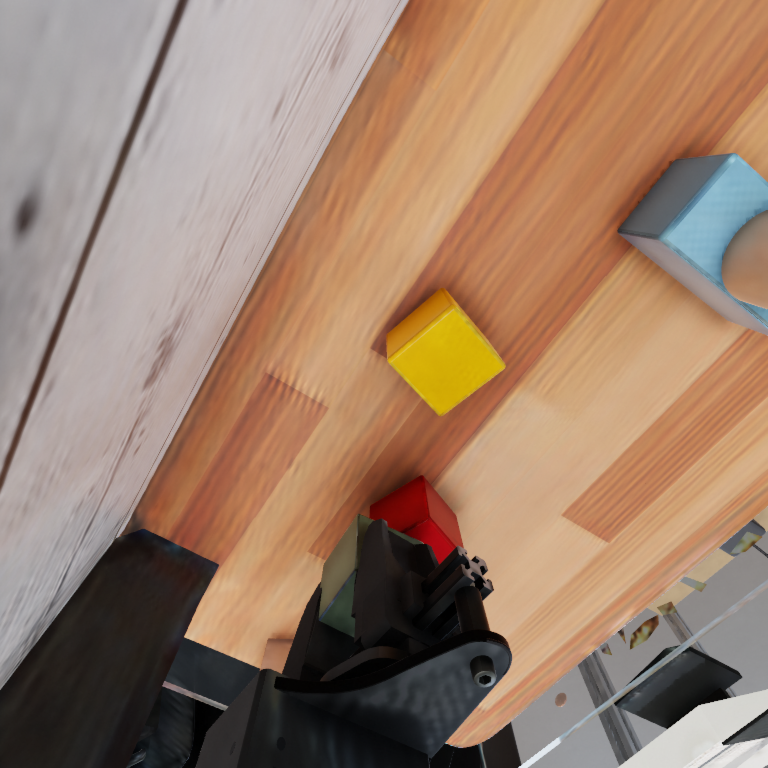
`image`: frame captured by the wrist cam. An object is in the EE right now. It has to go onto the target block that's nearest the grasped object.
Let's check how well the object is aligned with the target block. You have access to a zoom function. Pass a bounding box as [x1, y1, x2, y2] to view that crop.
[190, 390, 490, 690]
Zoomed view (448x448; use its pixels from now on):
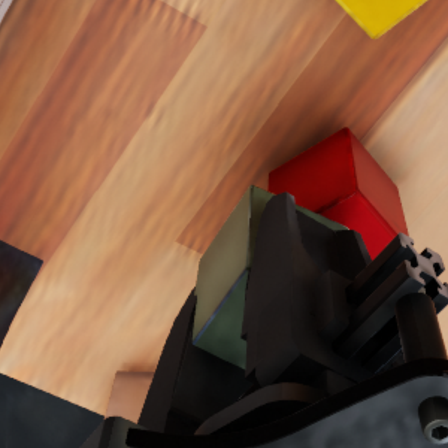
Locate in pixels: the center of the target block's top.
(340, 250)
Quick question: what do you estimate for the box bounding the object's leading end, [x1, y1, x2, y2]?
[198, 181, 349, 300]
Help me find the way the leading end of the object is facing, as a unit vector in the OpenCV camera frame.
[-0.02, -0.38, 0.93]
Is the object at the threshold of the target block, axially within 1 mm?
No
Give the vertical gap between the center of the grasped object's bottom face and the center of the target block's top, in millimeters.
3.9 mm
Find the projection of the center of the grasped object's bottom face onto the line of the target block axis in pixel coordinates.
(341, 261)
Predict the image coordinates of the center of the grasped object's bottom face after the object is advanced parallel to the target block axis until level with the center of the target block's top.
(273, 232)
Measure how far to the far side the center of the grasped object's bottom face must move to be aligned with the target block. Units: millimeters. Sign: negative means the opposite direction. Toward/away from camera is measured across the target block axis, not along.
7.2
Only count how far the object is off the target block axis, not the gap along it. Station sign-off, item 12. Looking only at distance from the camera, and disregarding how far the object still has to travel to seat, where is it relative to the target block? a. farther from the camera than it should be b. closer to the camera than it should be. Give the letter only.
b
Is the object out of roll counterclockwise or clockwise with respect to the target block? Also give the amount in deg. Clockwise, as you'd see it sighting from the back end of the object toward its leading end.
Counterclockwise, 24°
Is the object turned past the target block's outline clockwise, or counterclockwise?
counterclockwise
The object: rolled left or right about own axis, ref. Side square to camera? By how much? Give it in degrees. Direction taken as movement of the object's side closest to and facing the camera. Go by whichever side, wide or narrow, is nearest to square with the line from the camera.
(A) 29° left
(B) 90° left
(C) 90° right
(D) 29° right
D
